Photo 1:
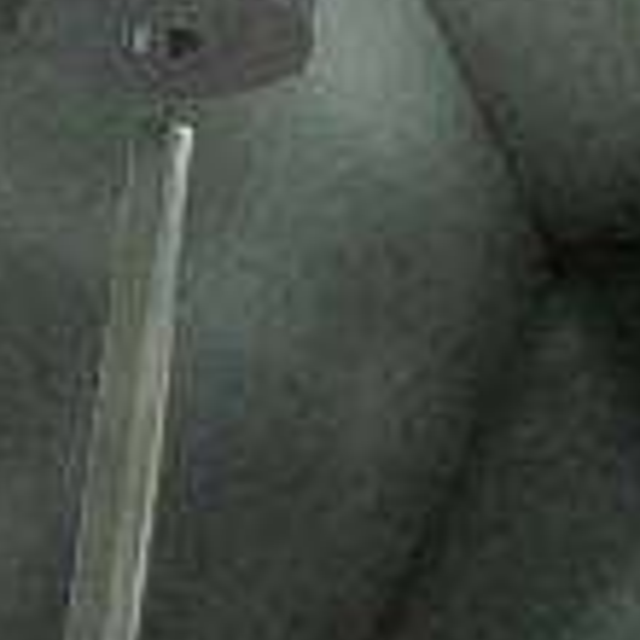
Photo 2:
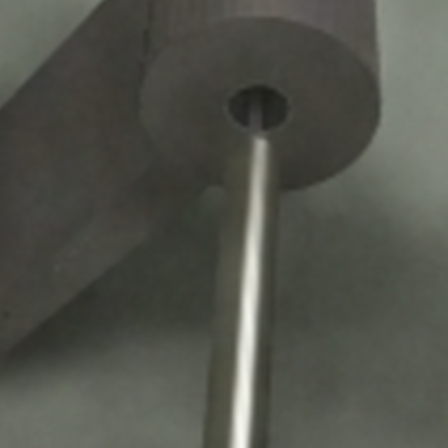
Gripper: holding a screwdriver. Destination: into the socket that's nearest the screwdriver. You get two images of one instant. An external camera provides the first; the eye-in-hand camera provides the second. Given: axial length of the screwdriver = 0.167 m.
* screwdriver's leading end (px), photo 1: [168, 124]
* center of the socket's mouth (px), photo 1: [164, 41]
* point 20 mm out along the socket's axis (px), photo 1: [137, 311]
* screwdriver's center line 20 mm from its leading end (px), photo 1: [133, 411]
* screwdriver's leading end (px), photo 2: [254, 147]
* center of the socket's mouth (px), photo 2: [259, 108]
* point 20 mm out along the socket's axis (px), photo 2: [253, 282]
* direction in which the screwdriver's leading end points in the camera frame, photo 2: [0.10, -0.57, 0.82]
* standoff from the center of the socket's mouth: 7.0 mm
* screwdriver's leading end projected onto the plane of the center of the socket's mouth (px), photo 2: [256, 92]
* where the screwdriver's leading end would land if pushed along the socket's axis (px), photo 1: [177, 32]

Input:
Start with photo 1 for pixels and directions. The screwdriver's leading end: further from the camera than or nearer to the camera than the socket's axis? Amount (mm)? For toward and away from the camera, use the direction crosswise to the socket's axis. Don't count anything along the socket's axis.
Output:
nearer, 1.8 mm

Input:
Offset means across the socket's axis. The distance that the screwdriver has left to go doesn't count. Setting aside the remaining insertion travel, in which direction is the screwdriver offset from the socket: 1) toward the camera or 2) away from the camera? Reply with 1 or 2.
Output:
1

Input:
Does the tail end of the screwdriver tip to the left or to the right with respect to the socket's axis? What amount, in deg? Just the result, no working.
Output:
left, 1°

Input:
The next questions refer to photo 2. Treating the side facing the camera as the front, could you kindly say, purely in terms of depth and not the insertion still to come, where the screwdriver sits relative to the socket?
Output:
In front of it

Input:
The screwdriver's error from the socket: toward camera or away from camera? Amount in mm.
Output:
Toward camera, 2.0 mm.
